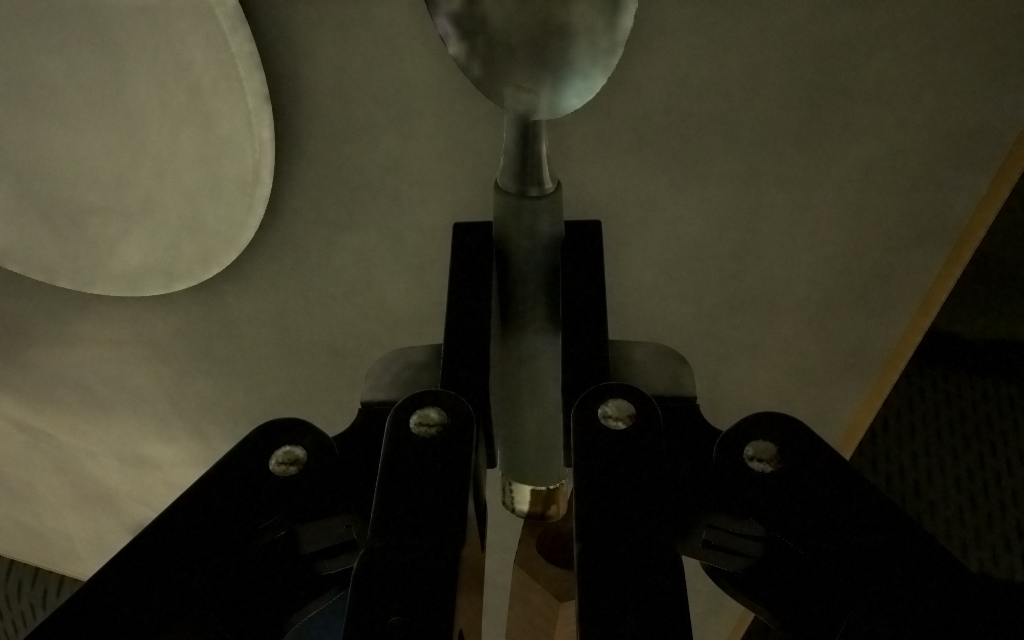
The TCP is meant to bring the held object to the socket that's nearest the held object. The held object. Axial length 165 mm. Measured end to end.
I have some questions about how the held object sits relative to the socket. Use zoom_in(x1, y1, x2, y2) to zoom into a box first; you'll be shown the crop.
zoom_in(370, 230, 720, 580)
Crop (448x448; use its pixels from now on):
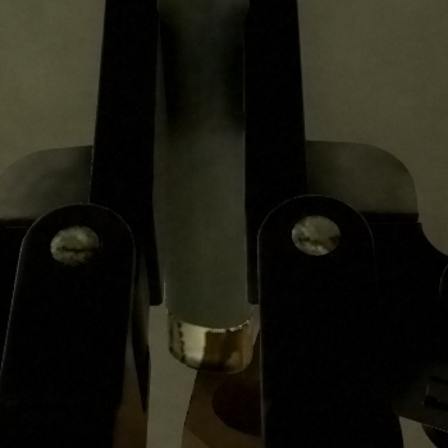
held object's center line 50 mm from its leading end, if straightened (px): [233, 176]
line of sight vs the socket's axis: 31°
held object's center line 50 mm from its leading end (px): [206, 185]
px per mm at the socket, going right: 5.5
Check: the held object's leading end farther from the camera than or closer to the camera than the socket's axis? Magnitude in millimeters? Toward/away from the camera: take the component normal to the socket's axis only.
farther, 9 mm
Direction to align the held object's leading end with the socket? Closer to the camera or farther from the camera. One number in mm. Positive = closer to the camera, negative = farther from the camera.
9
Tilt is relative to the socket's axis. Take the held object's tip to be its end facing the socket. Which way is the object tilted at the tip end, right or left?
Right
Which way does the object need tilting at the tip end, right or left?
Left
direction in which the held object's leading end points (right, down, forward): [0.03, 0.67, 0.74]
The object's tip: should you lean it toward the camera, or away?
toward
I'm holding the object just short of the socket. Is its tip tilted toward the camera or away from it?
Away from the camera.
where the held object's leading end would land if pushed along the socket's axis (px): [209, 355]
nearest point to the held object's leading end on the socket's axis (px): [258, 405]
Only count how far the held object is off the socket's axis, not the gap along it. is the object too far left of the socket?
yes
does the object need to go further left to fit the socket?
no
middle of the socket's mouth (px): [258, 407]
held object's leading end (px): [209, 352]
